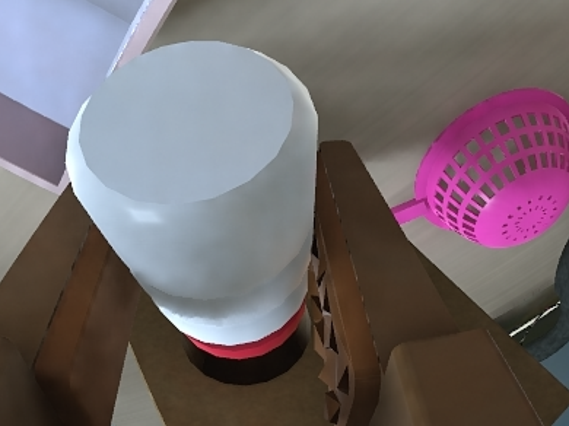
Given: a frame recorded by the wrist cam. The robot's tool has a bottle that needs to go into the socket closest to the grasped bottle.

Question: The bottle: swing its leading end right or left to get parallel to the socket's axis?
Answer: Left
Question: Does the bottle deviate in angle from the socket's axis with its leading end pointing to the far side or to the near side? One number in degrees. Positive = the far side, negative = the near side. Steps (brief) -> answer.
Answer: If it were straight, the bottle would be seen about 32° from end-on
It's seen about 21° from end-on
Its rear end leans 32 - 21 = 11° to the near side, so its leading end points to the far side
Final answer: +11
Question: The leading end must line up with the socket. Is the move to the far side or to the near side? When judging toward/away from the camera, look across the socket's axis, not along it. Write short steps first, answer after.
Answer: Leading end at (239, 297), socket at (245, 326)
Gap along the axis ≈ 15.8 mm
Pushed straight in, it lands at (248, 340)
Its miss has a component of 14.0 px to the near side
Scale that way ≈ 4.57 px/mm
Offset = 14.0 / 4.57 = 3.1 mm
Final answer: Far side
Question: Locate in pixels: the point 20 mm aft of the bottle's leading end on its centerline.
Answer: (221, 243)
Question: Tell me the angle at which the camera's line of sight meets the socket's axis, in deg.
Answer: 28°
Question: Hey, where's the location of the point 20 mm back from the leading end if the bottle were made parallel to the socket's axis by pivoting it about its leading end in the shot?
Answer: (222, 216)
